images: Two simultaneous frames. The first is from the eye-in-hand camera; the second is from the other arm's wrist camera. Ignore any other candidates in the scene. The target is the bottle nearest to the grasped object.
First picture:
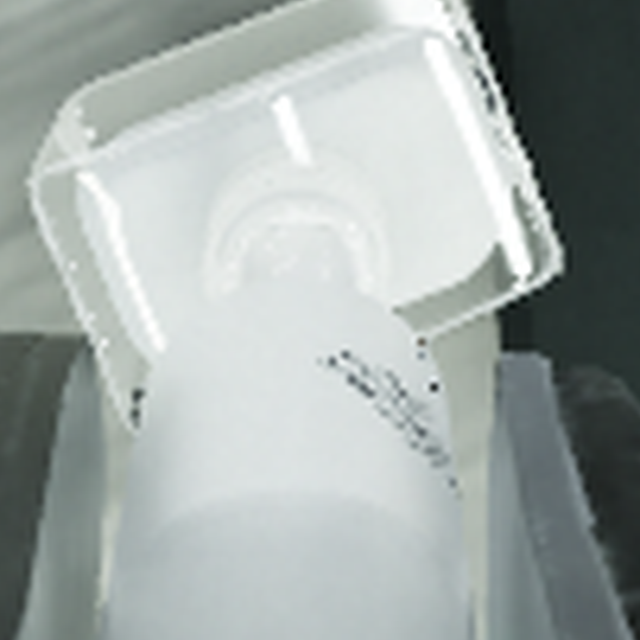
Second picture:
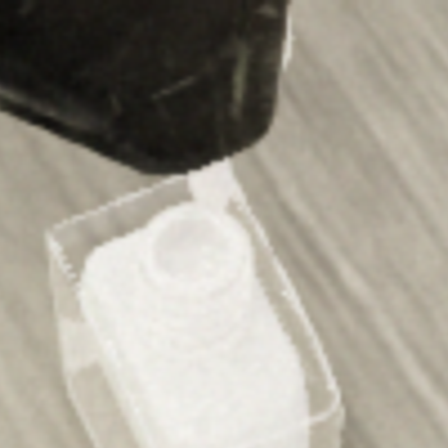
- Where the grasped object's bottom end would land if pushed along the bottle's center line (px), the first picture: (297, 247)
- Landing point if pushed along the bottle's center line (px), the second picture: (212, 245)
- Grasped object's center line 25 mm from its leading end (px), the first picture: (294, 413)

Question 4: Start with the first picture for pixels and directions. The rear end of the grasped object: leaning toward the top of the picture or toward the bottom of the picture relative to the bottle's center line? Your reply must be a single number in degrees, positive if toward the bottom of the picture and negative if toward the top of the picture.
1.4
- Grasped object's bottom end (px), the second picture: (211, 206)
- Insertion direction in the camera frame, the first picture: [-0.05, -0.13, 0.99]
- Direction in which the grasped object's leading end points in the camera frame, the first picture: [-0.03, -0.15, 0.99]
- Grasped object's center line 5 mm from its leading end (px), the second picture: (210, 178)
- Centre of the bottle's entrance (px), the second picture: (191, 247)
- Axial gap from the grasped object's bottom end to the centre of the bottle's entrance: 7 mm

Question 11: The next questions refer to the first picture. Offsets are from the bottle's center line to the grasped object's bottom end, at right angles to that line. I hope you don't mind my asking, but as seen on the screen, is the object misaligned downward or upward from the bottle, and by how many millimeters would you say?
Upward, 2 mm
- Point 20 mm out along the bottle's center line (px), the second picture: (189, 135)
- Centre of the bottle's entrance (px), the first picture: (298, 279)
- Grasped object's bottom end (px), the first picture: (298, 277)
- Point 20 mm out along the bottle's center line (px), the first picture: (299, 371)
